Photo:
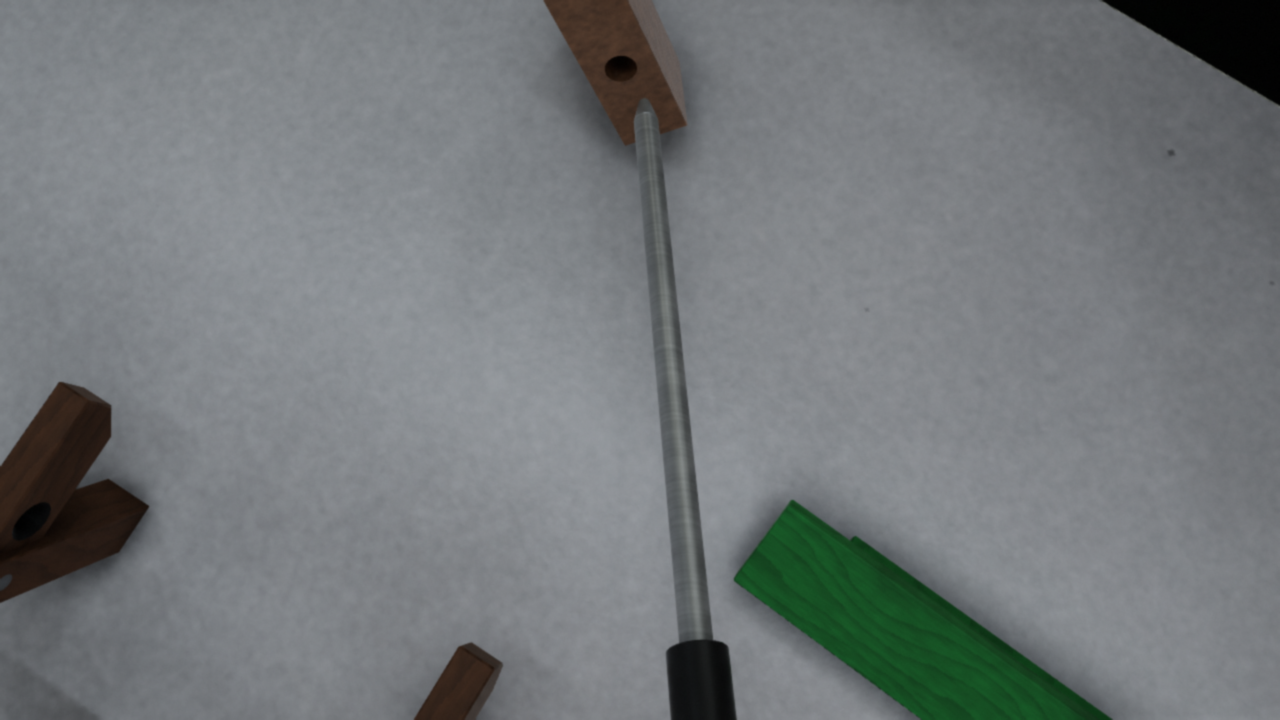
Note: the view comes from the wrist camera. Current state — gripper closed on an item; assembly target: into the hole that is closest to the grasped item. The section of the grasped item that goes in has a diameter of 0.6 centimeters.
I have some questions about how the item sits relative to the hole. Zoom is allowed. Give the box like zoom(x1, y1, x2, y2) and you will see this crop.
zoom(490, 0, 730, 240)
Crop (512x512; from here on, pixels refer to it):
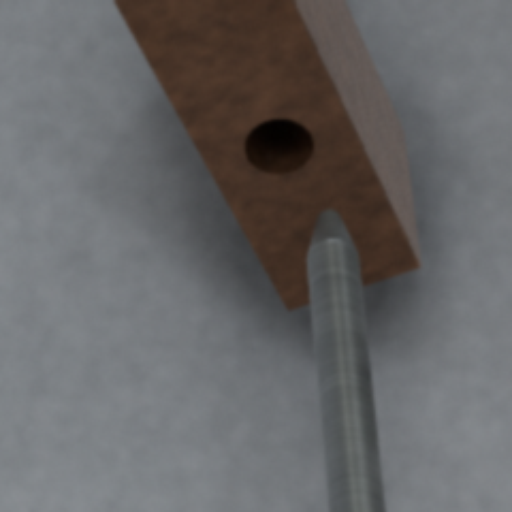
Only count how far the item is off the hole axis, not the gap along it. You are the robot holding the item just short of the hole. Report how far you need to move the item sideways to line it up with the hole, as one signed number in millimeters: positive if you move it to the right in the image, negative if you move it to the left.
-5 mm
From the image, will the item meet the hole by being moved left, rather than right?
Yes
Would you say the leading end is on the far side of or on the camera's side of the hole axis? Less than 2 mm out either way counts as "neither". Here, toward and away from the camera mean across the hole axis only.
Camera's side
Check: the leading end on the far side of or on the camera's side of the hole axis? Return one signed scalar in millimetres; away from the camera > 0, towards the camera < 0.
-4
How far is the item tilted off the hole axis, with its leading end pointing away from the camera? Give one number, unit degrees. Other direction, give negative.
0
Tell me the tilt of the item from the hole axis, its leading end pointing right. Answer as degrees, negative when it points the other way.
0
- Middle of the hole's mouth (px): (279, 146)
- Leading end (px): (328, 217)
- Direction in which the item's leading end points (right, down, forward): [-0.06, -0.83, 0.55]
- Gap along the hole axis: 17 mm
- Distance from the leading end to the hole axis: 6 mm
